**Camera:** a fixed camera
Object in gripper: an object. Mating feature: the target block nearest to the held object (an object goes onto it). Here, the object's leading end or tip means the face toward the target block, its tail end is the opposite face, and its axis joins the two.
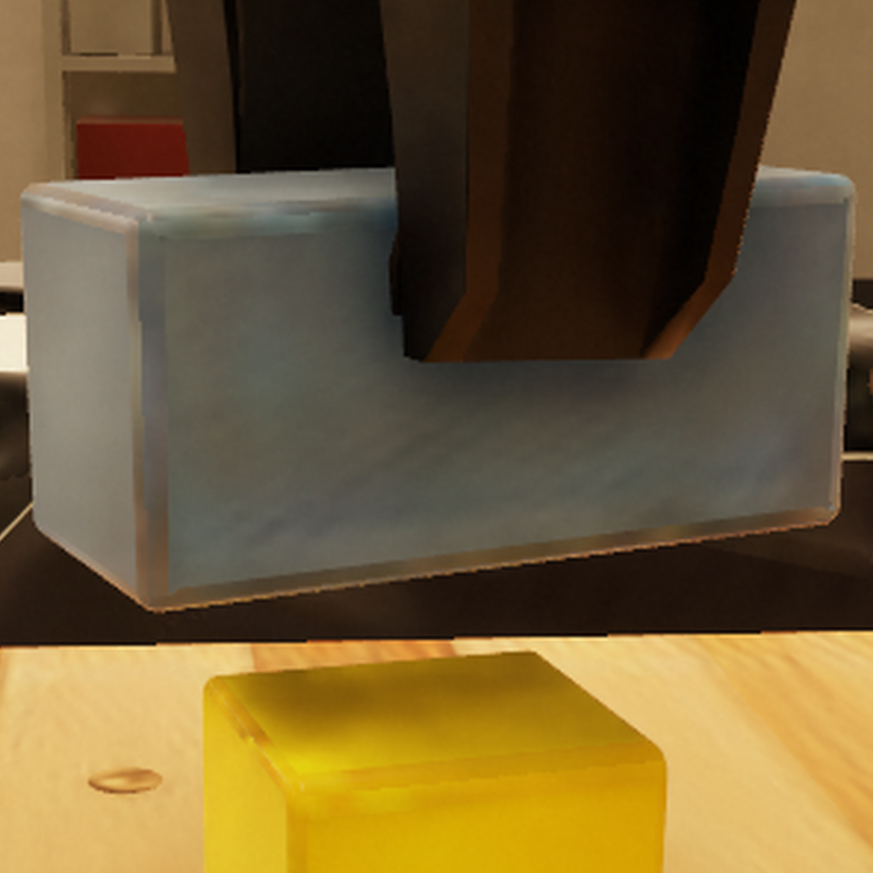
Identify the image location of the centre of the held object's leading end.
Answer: x=438, y=529
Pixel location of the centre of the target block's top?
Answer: x=424, y=707
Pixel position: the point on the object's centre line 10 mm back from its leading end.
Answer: x=437, y=409
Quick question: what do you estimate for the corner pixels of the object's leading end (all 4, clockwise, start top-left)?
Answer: x=29, y=533, x=657, y=462, x=847, y=526, x=147, y=620
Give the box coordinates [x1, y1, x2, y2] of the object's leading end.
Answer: [29, 462, 847, 620]
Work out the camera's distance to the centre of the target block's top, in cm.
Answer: 17.3 cm
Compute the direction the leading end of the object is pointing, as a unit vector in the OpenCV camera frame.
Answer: [0.01, 0.96, 0.28]
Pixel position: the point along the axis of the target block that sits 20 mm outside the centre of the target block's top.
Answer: x=429, y=462
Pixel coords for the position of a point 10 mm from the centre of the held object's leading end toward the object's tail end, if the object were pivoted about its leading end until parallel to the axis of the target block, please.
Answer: x=440, y=409
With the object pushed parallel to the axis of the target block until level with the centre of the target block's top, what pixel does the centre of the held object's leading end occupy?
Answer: x=435, y=675
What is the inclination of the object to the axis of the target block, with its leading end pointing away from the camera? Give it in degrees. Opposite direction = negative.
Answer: 0
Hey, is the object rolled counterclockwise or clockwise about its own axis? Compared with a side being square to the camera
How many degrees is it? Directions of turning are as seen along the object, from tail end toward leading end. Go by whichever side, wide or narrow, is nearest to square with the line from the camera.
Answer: 27 deg counterclockwise
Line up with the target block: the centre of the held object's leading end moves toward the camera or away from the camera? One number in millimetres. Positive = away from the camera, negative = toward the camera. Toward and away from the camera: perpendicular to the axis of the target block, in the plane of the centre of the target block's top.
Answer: -8.5
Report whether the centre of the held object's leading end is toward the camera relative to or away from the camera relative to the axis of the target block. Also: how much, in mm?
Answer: 8.5 mm away
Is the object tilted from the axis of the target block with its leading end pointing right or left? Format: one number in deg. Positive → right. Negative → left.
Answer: 1
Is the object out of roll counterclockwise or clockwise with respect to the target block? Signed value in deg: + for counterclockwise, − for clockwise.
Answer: 8
